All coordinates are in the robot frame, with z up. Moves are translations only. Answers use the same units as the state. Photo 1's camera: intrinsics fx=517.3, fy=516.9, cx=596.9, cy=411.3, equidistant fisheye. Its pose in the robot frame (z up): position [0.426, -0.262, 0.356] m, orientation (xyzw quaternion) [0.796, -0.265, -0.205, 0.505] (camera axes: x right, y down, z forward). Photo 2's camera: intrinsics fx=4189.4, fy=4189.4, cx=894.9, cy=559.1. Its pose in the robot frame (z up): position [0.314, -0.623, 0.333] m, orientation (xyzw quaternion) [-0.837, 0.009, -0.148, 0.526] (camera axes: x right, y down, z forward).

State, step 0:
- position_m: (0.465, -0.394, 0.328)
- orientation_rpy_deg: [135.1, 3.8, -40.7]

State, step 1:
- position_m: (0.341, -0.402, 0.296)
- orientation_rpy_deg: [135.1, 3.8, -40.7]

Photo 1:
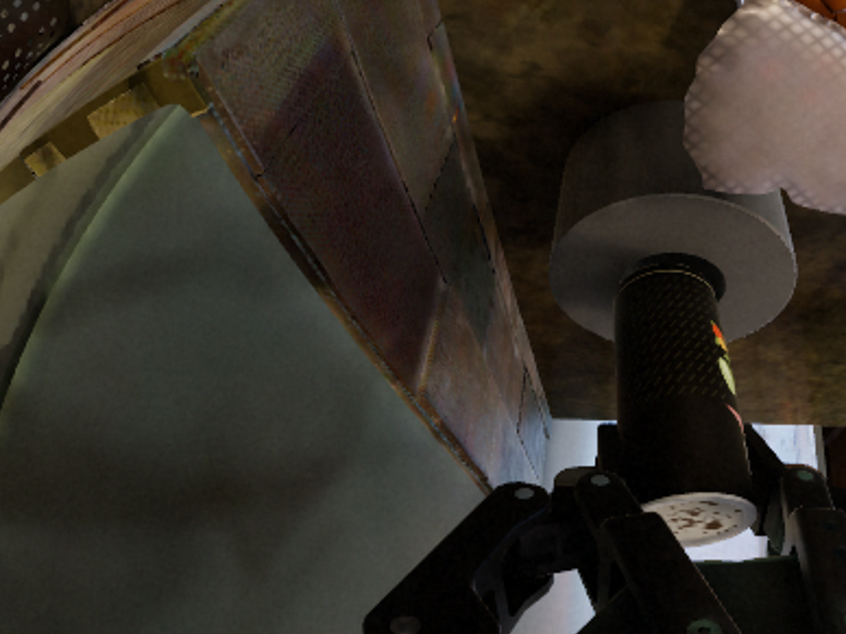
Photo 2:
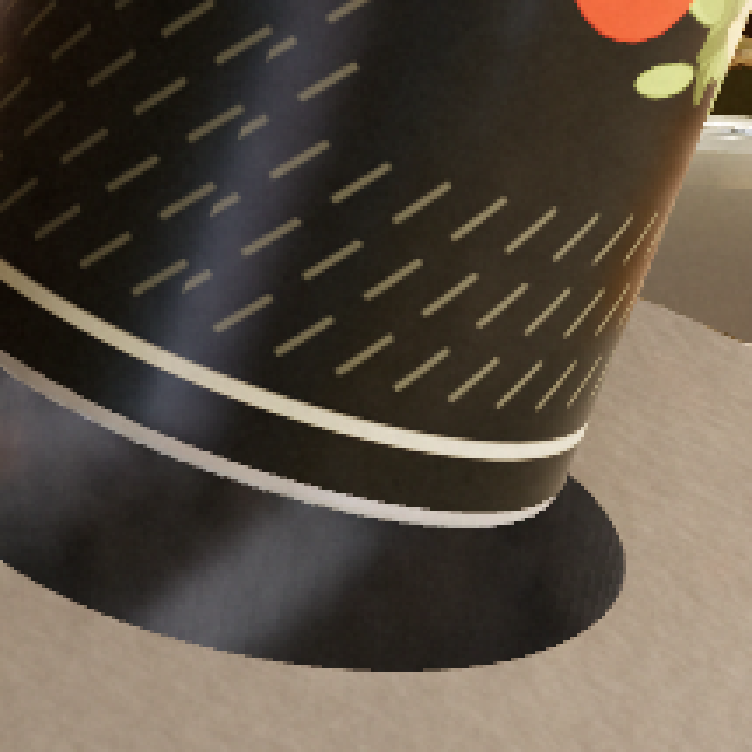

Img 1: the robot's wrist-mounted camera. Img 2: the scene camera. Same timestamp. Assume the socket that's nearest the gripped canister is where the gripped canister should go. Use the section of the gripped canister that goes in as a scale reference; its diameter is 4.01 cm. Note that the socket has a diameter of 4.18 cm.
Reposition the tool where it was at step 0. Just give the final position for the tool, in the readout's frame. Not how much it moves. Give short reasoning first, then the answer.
Now at (0.341, -0.402, 0.296)
Move by (0.124, 0.008, 0.032)
x: 0.341 + 0.124 = 0.465
y: -0.402 + 0.008 = -0.394
z: 0.296 + 0.032 = 0.328
Final answer: (0.465, -0.394, 0.328)
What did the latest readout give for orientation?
[135.1, 3.8, -40.7]
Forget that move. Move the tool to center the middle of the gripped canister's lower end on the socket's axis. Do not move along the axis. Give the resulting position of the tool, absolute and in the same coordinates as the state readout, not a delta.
(0.344, -0.404, 0.296)
